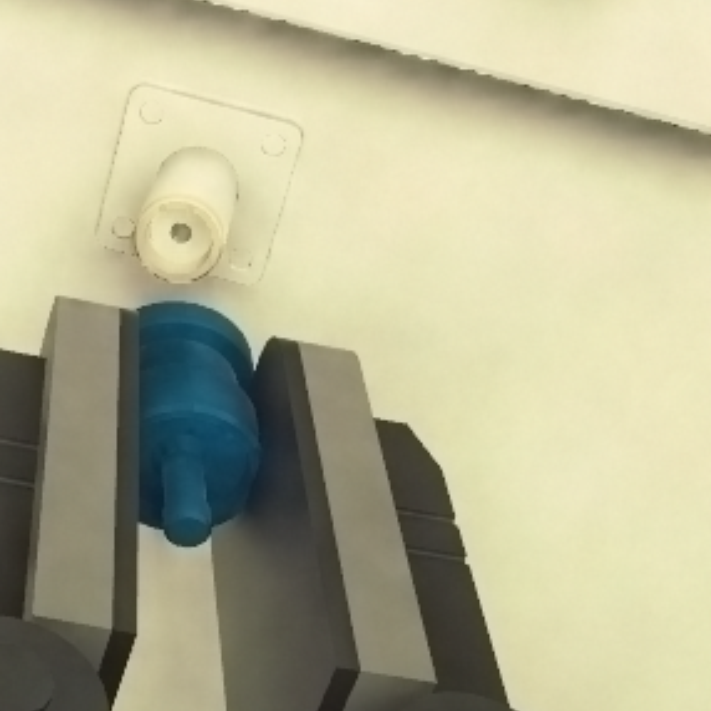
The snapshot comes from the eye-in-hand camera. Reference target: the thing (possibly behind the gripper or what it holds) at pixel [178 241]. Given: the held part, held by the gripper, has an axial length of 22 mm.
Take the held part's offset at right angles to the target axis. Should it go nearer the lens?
Yes
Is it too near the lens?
No
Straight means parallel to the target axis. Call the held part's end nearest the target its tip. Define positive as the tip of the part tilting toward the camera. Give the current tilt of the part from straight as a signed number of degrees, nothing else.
10
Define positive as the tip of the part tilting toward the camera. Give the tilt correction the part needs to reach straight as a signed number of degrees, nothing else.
-10
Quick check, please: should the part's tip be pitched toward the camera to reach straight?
No
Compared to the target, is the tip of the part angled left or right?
Left.
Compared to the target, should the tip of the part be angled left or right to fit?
Right.
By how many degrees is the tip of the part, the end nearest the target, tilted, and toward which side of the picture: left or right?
11° to the left
